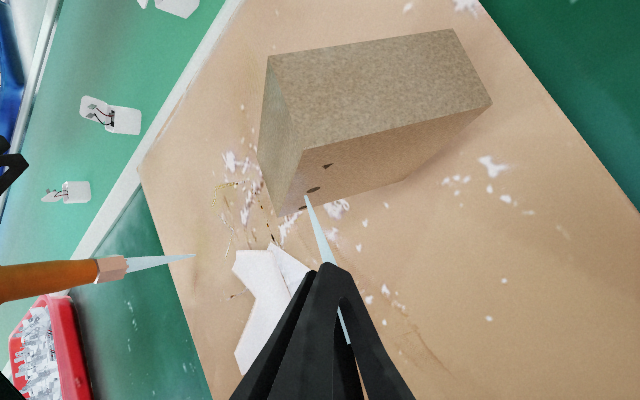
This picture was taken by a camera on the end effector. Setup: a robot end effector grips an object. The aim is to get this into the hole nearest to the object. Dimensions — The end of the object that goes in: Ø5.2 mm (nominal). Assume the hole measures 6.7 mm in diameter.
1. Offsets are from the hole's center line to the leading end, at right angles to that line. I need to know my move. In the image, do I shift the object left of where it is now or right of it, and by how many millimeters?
Right of it, 4.3 mm

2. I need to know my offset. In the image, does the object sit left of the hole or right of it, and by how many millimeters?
Left of it, 4.3 mm

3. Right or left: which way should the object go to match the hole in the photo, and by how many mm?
Right, 4.3 mm

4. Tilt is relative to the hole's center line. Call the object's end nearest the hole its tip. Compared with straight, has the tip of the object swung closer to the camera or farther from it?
farther
